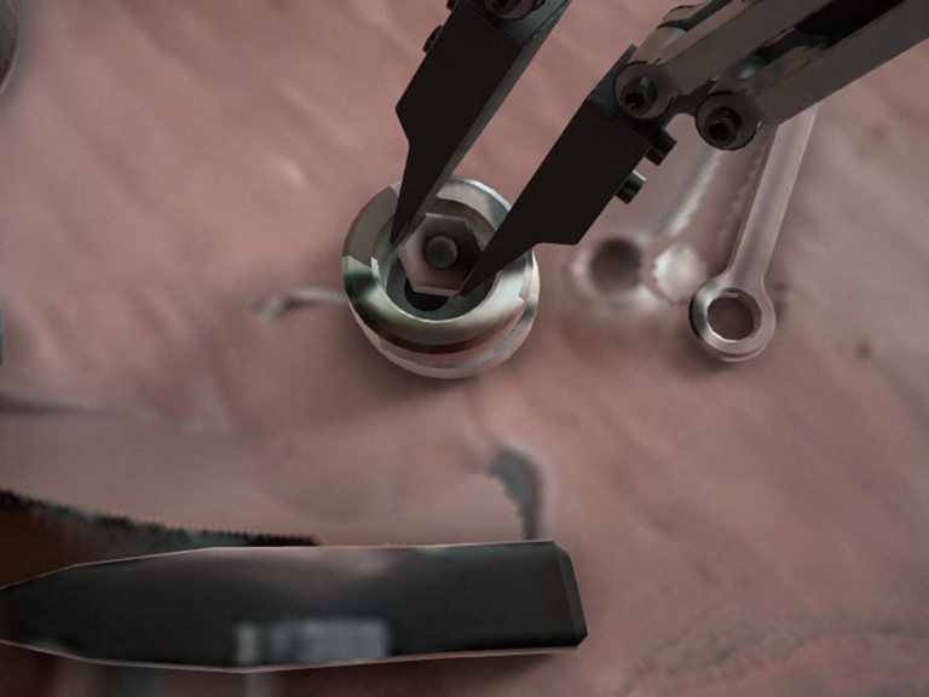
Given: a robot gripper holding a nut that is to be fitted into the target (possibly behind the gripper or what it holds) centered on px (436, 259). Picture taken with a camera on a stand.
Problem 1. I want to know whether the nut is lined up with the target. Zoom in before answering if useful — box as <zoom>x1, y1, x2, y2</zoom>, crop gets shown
<zoom>280, 170, 530, 420</zoom>
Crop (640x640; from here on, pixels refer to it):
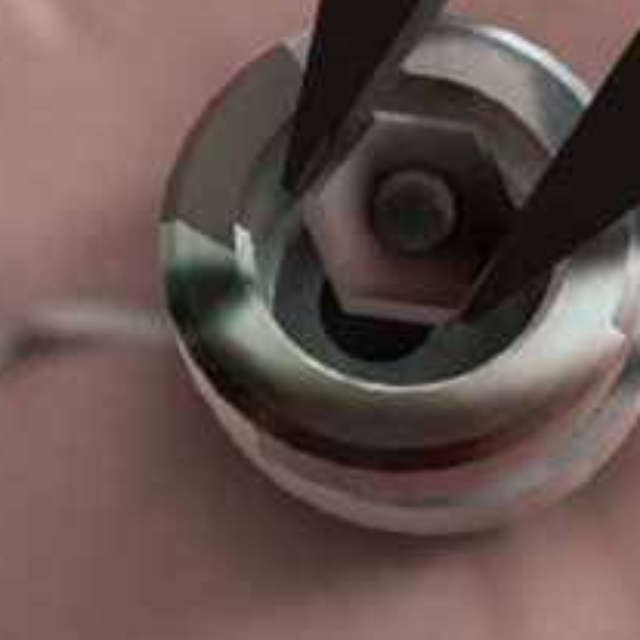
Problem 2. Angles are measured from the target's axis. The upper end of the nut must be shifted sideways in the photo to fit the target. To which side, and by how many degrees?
Left, 3°
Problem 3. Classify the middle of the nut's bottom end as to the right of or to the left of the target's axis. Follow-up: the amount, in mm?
0 mm
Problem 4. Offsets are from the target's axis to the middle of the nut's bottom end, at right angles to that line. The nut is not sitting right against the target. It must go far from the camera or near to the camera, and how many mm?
Far from the camera, by 2 mm.
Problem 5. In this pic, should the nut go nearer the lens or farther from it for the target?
Farther
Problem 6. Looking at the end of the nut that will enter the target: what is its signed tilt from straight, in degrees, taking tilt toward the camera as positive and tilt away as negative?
-10°
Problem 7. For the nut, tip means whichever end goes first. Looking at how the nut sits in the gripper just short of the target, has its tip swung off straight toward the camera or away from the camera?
Its tip has swung 10° away from the camera.
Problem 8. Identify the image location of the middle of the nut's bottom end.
(407, 230)
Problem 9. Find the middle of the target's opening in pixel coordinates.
(402, 230)
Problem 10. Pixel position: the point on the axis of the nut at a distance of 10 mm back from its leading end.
(414, 208)
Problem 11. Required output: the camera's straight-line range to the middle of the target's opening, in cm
26.3 cm
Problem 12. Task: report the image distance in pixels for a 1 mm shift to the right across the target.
13.0
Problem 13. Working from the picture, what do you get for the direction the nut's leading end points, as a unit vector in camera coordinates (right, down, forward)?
[-0.07, 0.10, 0.99]
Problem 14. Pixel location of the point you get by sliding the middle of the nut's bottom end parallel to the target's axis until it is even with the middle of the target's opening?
(408, 250)
